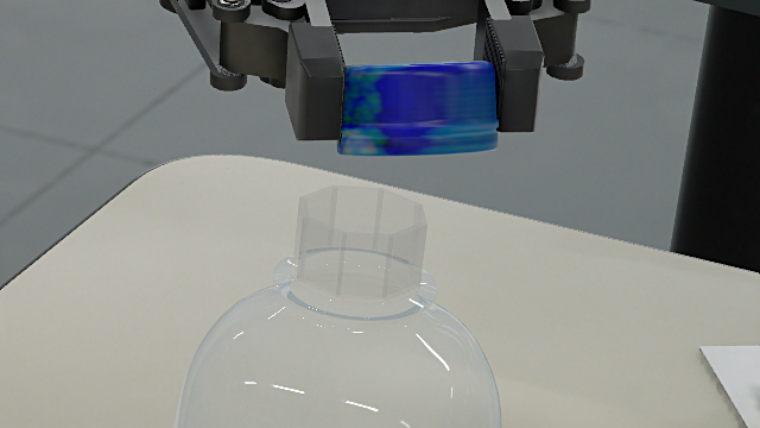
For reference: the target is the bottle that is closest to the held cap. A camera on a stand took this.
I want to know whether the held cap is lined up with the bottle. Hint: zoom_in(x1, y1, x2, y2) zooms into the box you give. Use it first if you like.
zoom_in(200, 30, 590, 420)
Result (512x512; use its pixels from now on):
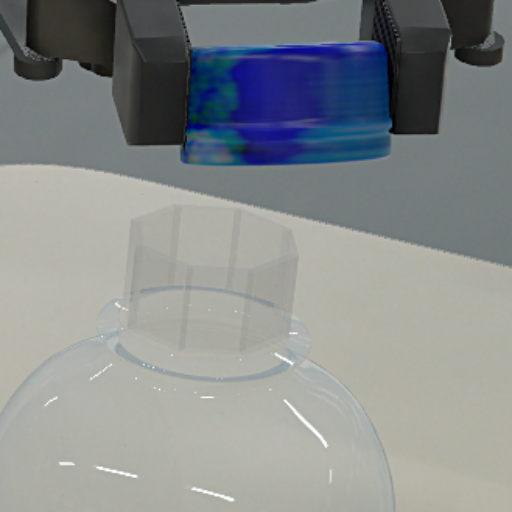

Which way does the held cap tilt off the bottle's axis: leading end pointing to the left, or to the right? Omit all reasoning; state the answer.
right

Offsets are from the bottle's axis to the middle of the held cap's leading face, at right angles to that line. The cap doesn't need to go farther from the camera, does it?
No, it doesn't.

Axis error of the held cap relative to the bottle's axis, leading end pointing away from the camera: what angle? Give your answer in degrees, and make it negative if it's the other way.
-19

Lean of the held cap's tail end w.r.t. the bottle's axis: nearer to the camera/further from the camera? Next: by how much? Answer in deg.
19° further
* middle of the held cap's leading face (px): (286, 160)
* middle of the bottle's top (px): (214, 237)
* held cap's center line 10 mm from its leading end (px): (283, 92)
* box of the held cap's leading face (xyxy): [180, 154, 391, 166]
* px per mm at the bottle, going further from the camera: 2.6
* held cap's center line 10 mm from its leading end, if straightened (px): (293, 97)
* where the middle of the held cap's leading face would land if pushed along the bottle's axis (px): (277, 236)
